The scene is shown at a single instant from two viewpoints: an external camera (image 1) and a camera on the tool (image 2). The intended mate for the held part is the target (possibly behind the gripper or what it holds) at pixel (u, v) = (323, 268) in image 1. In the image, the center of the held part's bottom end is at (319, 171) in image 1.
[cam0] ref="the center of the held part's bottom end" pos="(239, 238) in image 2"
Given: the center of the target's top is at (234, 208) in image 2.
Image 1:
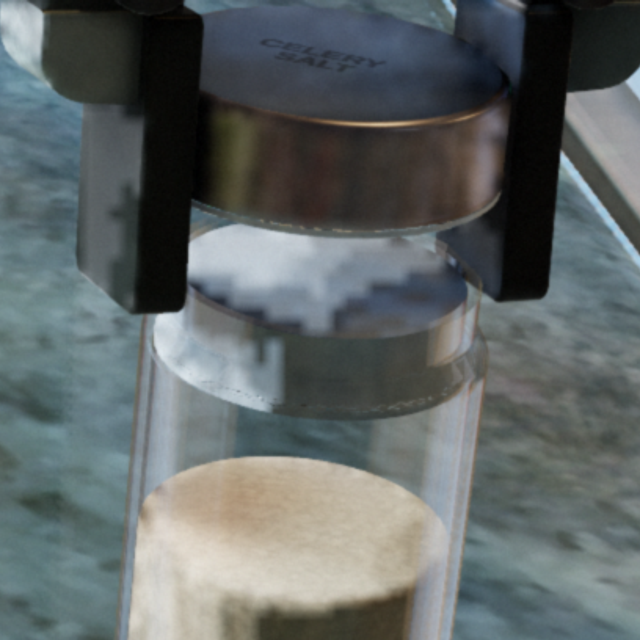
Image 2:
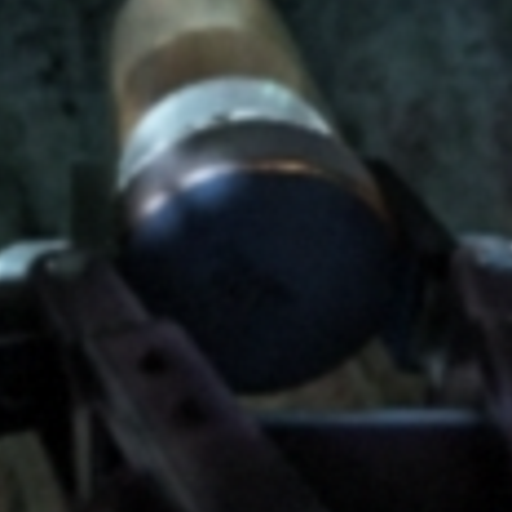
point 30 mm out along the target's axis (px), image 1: (348, 43)
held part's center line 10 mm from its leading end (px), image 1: (327, 95)
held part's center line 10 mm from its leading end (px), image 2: (250, 272)
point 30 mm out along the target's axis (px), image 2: (263, 314)
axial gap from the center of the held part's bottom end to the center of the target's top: 12.3 mm
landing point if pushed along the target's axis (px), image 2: (229, 199)
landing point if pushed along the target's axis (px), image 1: (309, 262)
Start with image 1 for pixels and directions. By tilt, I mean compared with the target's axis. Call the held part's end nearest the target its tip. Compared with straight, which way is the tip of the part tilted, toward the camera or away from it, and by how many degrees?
Toward the camera, 2°
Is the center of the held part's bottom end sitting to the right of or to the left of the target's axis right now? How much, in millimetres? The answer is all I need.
left, 1.7 mm
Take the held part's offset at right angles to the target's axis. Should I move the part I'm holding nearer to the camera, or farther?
I should move it nearer.
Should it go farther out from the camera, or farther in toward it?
Farther in toward the camera, 1.3 mm.
